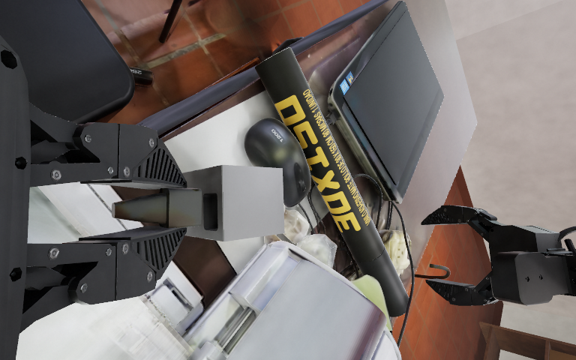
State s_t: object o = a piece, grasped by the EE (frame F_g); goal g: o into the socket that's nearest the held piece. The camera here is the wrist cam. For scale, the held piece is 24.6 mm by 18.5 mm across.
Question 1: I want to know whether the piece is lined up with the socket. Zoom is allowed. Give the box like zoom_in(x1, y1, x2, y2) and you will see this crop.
zoom_in(110, 120, 280, 290)
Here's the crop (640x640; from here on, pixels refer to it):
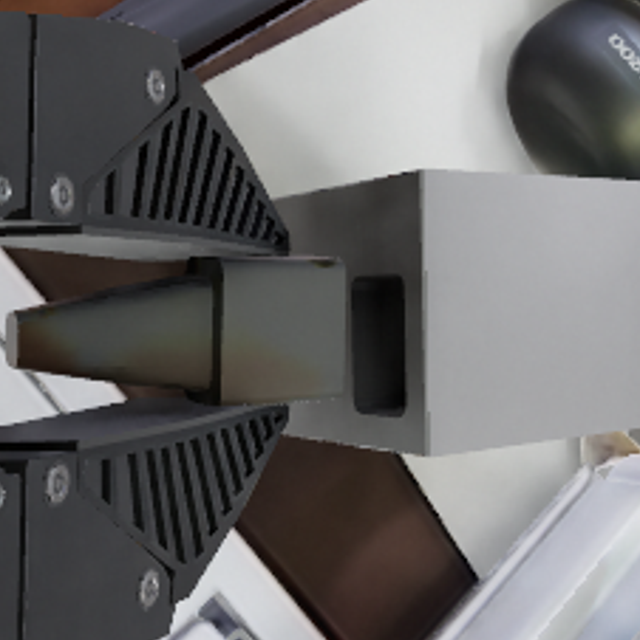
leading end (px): (322, 325)
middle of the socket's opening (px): (377, 344)
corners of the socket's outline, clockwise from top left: (350, 276), (404, 272), (406, 419), (353, 413)
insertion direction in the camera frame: [0.73, 0.02, 0.68]
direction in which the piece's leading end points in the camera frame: [0.75, 0.01, 0.66]
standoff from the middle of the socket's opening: 10.8 mm
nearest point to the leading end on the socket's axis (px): (322, 348)
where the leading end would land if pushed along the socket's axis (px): (377, 323)
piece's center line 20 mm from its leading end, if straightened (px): (209, 331)
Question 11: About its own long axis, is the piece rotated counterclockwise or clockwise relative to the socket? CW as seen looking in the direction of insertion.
clockwise
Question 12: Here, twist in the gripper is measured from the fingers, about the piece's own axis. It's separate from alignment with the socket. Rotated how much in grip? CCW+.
-5°
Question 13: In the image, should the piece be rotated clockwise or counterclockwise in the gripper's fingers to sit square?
counterclockwise
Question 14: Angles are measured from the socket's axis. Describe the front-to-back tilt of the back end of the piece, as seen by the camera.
Leaning away from the camera
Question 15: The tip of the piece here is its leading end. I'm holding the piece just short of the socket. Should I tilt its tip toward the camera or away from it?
Away from the camera.
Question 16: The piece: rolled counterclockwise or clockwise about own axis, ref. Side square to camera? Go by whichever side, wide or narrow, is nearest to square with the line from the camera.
clockwise
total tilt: 2°
